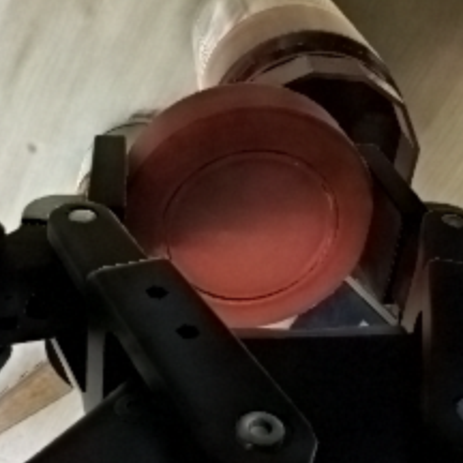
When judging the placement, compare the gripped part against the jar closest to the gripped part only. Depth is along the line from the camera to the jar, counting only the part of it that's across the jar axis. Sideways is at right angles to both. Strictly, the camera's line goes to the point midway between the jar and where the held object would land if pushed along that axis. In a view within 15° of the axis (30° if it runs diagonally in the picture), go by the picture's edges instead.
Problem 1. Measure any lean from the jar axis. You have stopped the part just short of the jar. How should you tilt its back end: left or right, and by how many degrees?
Left, 4°
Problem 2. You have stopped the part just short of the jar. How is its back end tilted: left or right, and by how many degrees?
Right, 4°
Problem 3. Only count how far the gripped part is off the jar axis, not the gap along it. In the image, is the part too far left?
Yes
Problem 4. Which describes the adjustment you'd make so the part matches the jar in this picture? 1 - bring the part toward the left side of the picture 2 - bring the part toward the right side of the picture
2
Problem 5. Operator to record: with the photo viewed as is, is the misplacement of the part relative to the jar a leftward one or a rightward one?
Leftward
